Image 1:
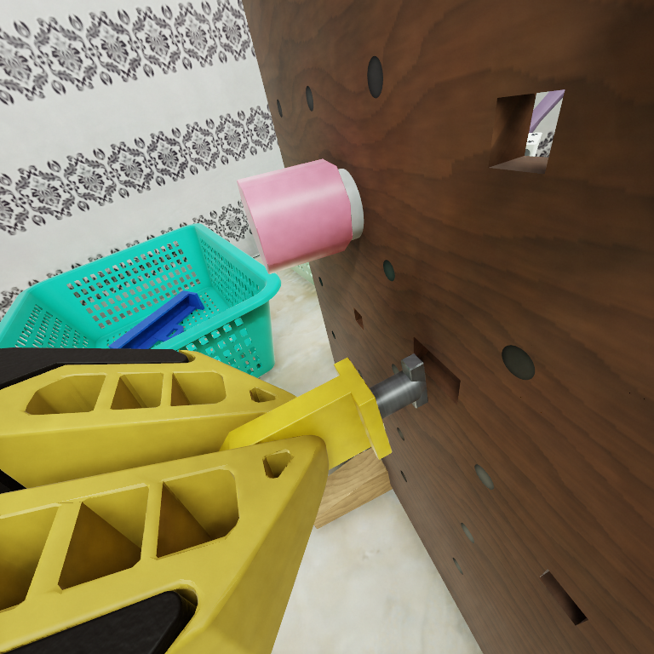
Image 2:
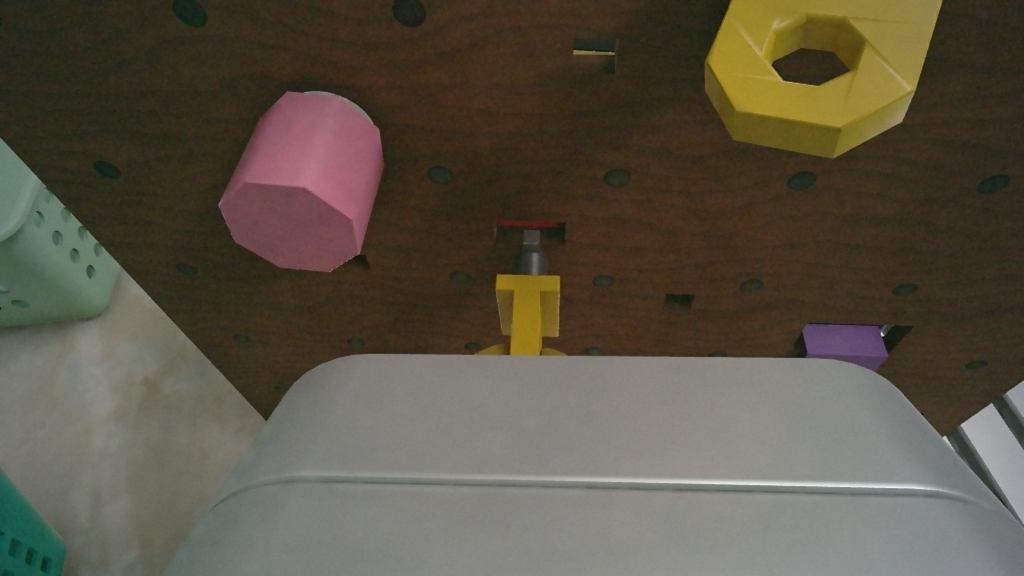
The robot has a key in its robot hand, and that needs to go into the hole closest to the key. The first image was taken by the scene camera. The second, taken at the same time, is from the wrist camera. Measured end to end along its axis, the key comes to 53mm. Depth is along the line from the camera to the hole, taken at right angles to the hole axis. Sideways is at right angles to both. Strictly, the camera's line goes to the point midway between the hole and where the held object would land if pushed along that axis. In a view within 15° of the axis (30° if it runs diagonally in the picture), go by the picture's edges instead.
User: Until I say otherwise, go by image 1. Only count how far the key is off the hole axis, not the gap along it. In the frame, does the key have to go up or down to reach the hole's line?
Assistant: It has to go up in the frame.
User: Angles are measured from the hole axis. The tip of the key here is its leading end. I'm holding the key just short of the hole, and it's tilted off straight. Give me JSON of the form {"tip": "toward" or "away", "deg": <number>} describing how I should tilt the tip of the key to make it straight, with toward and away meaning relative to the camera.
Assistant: {"tip": "away", "deg": 4.3}
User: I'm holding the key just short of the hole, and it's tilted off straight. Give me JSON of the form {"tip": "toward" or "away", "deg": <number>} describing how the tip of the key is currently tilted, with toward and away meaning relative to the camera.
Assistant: {"tip": "toward", "deg": 4.3}
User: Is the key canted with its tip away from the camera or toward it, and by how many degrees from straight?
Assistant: Tip toward the camera, 4.3°
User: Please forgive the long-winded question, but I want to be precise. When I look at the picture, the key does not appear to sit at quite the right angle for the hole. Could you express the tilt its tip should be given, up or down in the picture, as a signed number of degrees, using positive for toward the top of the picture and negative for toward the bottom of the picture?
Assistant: -3.4°
